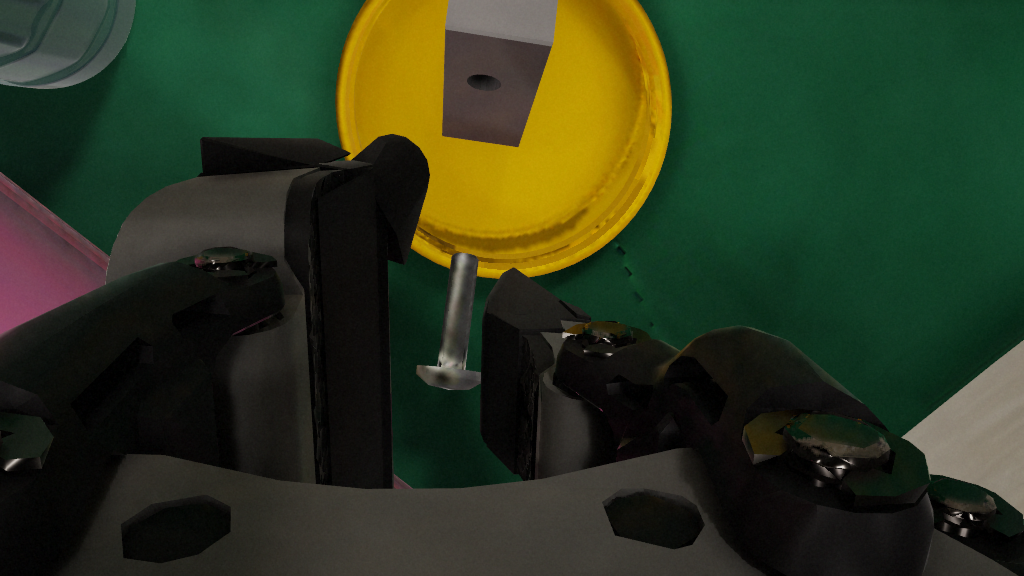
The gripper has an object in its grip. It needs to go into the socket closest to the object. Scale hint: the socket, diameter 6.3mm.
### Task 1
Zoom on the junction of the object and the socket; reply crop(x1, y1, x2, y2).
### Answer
crop(150, 20, 600, 470)
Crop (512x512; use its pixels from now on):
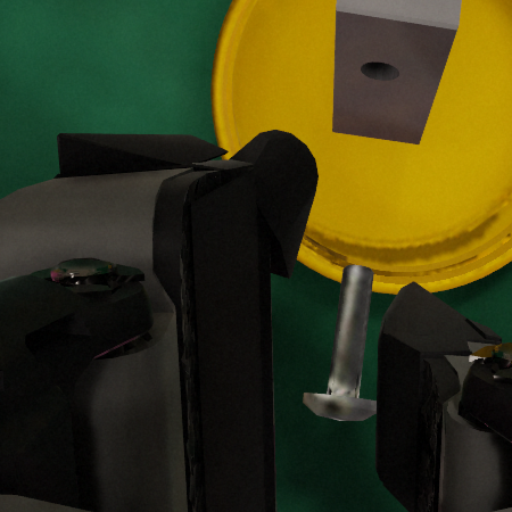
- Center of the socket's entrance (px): (380, 71)
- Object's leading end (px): (358, 267)
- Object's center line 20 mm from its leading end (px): (342, 398)
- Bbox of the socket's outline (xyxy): [360, 62, 399, 80]
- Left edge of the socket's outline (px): (360, 68)
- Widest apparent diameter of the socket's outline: 39 px
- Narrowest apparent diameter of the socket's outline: 18 px
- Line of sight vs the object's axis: 78.4 degrees
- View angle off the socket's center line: 64.0 degrees
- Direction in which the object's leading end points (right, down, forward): [0.11, -0.98, 0.16]
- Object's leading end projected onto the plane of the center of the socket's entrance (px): (383, 67)
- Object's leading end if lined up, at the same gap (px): (355, 269)
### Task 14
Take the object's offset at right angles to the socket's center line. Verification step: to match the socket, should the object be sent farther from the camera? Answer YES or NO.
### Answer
YES
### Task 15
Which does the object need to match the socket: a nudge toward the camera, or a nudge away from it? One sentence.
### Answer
It needs a nudge away from the camera.
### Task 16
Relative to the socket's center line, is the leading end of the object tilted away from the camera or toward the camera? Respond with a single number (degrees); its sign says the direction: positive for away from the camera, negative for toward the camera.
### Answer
-0.5
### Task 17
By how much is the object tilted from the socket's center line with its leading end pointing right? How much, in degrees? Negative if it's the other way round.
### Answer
0.1
